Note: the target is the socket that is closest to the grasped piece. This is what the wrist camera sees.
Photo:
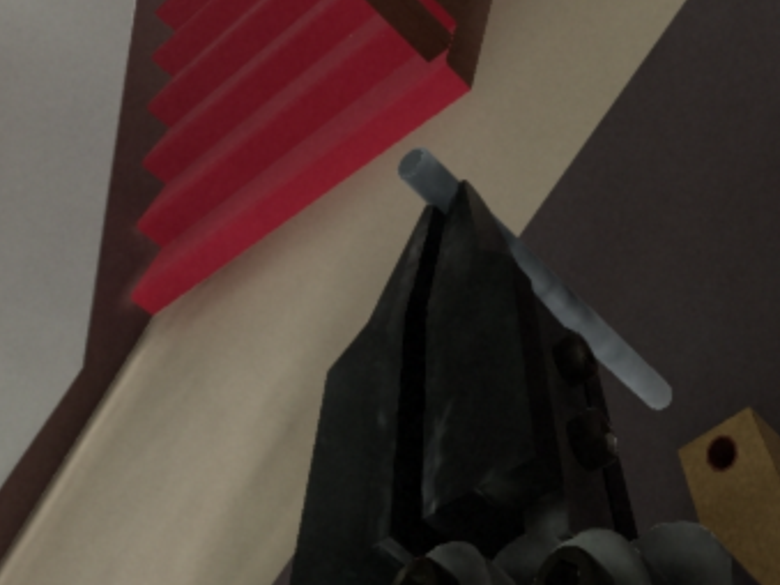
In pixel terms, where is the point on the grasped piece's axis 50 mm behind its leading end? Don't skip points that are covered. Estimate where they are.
(543, 286)
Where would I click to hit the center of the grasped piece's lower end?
(660, 396)
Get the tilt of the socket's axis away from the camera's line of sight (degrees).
39°
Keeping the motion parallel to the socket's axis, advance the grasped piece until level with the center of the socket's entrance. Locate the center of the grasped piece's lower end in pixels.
(709, 441)
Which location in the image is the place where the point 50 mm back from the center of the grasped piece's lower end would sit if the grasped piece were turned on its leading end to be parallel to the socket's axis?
(519, 263)
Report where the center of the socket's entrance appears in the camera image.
(721, 453)
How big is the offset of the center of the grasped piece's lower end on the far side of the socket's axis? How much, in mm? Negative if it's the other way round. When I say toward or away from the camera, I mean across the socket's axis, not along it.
4
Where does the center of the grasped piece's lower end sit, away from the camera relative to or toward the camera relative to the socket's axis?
away
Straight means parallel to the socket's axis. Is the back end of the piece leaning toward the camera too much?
Yes
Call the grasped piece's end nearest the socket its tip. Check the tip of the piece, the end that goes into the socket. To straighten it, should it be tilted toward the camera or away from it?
Toward the camera
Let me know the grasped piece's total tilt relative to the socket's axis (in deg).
11°
